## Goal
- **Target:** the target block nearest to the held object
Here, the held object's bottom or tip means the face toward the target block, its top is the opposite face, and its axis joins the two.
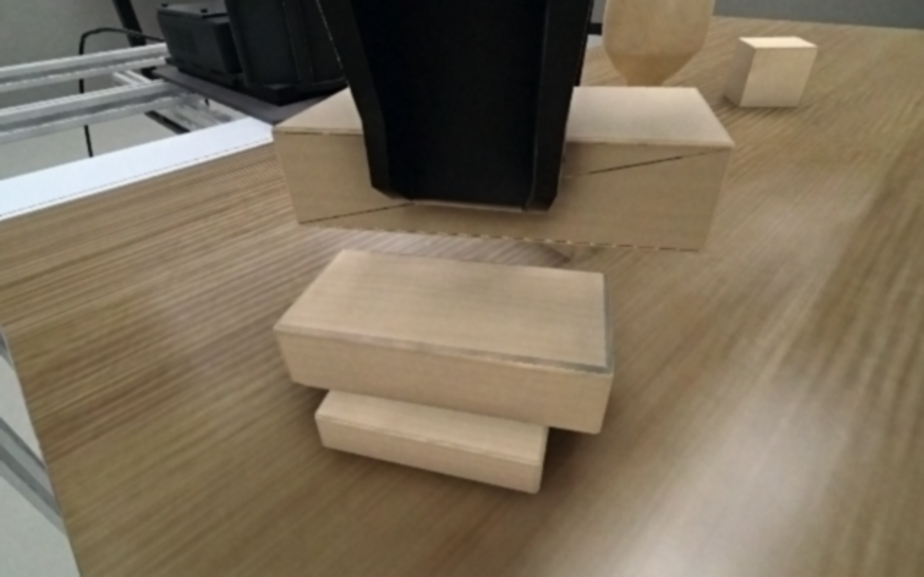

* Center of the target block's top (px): (449, 297)
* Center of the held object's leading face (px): (498, 198)
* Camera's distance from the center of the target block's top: 9.3 cm
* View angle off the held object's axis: 65°
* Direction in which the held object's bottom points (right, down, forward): [0.05, 0.81, 0.58]
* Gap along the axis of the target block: 19.8 mm
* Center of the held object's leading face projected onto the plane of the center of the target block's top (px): (497, 291)
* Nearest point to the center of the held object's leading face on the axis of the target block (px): (443, 204)
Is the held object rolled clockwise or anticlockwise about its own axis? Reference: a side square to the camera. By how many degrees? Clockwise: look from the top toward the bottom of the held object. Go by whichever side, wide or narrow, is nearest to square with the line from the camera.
Clockwise, 10°
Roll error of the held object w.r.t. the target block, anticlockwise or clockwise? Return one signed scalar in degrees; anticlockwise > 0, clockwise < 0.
0
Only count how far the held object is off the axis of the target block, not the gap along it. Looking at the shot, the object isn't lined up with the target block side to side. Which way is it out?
Right
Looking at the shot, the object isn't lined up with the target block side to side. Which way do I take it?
Left
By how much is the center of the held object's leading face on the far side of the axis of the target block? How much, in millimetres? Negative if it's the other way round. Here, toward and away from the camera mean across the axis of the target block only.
1.5
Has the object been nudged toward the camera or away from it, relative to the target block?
Away from it
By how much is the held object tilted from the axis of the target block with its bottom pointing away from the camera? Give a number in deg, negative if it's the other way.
-1
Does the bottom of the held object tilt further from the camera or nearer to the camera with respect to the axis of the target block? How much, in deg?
Nearer, 1°
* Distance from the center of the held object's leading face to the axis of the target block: 9.5 mm
